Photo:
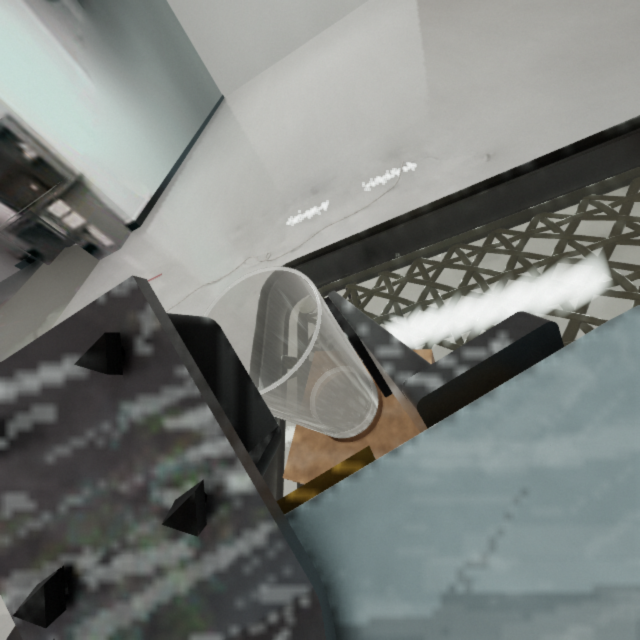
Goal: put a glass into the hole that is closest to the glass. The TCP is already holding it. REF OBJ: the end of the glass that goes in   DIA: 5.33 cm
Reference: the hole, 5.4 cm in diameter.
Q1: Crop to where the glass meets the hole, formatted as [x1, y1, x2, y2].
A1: [170, 270, 400, 500]
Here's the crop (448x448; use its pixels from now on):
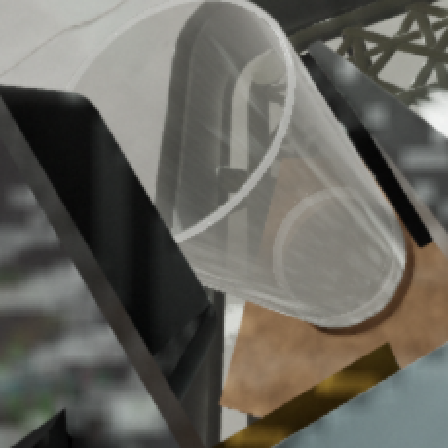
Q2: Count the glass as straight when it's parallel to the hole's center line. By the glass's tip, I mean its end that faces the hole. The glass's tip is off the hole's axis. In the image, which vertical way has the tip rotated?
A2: Up
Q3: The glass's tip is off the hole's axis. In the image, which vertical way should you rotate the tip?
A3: Down
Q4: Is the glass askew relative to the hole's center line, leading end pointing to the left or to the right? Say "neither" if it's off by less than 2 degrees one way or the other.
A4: left
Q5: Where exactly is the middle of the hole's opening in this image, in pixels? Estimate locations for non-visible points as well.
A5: (345, 262)
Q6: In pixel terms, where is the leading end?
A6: (337, 254)
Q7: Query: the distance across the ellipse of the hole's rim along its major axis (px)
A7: 141 px
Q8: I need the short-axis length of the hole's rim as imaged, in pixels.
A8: 126 px
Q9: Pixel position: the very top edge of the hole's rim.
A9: (341, 200)
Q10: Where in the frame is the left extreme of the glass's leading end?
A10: (274, 264)
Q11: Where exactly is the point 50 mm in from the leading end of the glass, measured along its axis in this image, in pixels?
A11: (290, 214)
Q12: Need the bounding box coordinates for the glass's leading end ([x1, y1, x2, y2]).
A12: [274, 189, 406, 328]
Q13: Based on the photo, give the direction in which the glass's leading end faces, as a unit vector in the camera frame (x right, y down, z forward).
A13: [0.36, 0.47, 0.80]
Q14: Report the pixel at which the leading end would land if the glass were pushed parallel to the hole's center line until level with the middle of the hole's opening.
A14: (345, 262)
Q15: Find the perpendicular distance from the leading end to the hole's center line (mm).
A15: 0.1 mm
